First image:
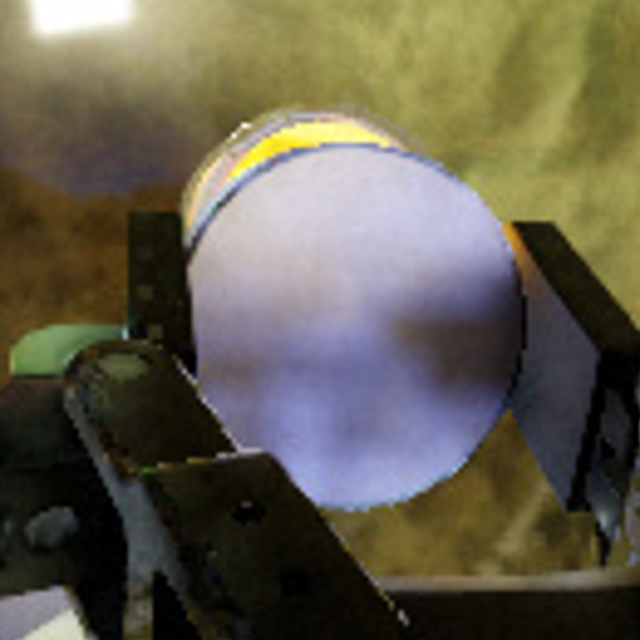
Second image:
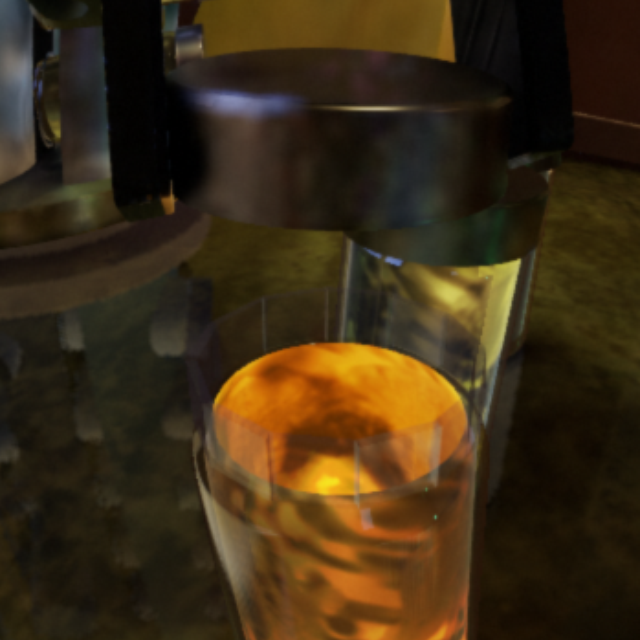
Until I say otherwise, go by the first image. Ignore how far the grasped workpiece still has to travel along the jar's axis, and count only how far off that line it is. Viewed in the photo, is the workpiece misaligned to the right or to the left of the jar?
Left
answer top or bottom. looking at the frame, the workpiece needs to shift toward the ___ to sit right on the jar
top
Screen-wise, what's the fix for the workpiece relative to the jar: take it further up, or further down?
Take it further up on the screen.
